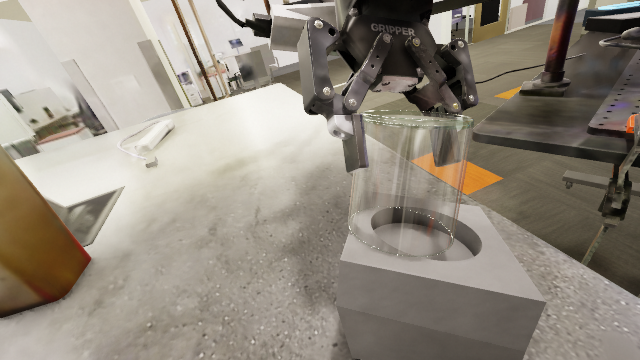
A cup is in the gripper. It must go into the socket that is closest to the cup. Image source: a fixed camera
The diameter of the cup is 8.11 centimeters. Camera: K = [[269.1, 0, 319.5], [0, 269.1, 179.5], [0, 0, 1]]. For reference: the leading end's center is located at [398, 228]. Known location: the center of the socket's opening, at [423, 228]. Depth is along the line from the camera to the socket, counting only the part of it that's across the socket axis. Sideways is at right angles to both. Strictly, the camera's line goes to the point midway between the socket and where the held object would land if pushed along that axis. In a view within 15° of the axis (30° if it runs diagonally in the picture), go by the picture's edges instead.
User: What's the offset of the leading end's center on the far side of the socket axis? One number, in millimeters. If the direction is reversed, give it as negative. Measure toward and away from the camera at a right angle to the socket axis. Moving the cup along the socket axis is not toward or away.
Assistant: -10.5
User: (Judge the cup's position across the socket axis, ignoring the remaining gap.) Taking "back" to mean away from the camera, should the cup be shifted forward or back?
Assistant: back
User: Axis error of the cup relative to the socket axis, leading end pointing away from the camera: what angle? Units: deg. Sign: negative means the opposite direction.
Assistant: -0.5
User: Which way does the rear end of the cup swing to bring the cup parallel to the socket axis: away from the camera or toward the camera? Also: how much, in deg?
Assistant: Toward, 0.5°
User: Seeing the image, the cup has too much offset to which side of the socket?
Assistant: The left
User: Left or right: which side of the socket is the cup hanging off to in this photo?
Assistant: left
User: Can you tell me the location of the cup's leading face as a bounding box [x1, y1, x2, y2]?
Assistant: [347, 207, 453, 258]
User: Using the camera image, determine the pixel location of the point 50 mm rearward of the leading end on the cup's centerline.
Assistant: [406, 169]
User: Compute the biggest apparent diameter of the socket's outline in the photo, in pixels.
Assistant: 114 px
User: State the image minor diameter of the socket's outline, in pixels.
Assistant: 48 px
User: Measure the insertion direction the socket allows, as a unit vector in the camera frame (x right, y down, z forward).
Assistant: [-0.05, 0.94, 0.34]
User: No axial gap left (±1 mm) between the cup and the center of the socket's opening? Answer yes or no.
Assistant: Yes
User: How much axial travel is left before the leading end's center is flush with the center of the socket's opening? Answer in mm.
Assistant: 0.7 mm
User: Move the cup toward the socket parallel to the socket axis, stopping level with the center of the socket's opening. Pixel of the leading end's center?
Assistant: [397, 229]
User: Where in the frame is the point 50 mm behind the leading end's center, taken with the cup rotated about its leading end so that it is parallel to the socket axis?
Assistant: [408, 169]
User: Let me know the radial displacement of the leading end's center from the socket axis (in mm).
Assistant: 21.6 mm
